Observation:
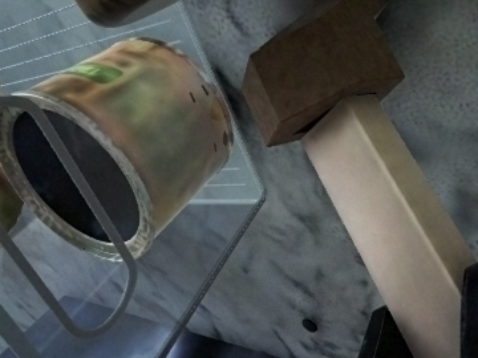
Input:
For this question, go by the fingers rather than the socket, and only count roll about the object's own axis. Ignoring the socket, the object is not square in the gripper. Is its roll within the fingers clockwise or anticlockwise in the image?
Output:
Anticlockwise
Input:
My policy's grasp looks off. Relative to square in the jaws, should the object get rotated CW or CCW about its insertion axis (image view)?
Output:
CW
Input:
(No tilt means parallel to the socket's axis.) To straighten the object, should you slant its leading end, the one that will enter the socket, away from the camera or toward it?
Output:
toward
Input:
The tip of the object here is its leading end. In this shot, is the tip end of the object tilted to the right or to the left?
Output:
It's tilted to the left.
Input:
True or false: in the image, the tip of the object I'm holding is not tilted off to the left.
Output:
False
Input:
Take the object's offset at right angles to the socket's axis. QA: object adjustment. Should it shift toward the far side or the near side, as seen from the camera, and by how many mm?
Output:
Far side, 4 mm
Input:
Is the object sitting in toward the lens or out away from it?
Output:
in
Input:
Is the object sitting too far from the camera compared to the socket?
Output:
No
